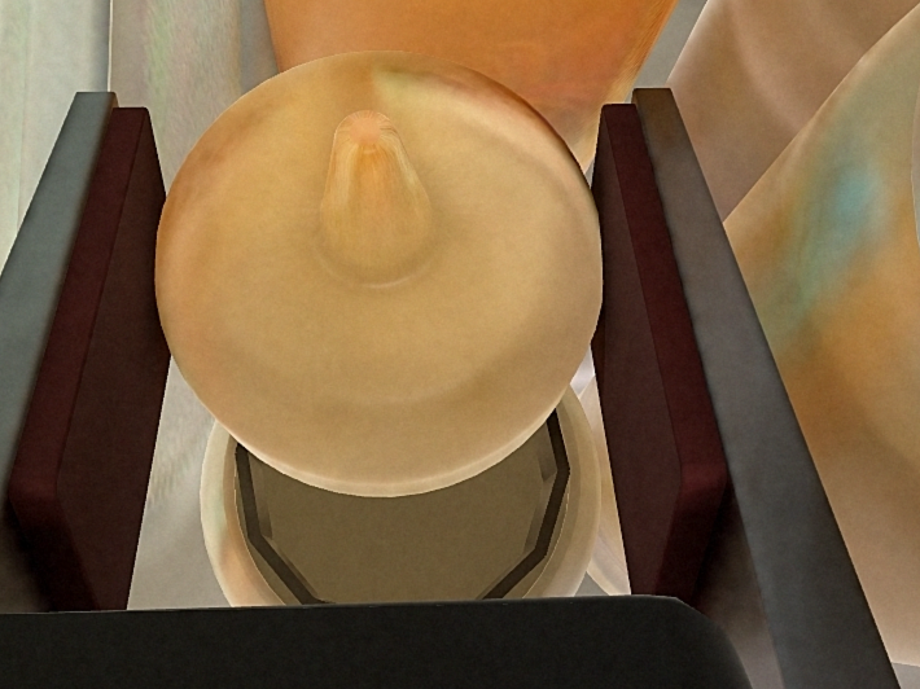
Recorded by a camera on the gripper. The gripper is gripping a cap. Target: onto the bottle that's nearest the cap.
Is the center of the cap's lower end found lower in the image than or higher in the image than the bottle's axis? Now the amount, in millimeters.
higher, 16 mm
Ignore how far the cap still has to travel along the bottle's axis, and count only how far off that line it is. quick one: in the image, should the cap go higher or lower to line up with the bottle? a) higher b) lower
b
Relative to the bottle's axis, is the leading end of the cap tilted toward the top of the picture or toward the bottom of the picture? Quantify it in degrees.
down, 0.7 degrees
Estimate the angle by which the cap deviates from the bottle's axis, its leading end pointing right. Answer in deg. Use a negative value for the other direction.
1.2
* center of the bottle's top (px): (403, 461)
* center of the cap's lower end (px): (385, 290)
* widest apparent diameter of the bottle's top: 336 px
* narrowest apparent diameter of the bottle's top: 322 px
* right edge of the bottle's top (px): (568, 462)
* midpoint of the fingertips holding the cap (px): (380, 196)
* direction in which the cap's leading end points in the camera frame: [-0.03, 0.31, 0.95]
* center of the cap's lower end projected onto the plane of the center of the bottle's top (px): (386, 317)
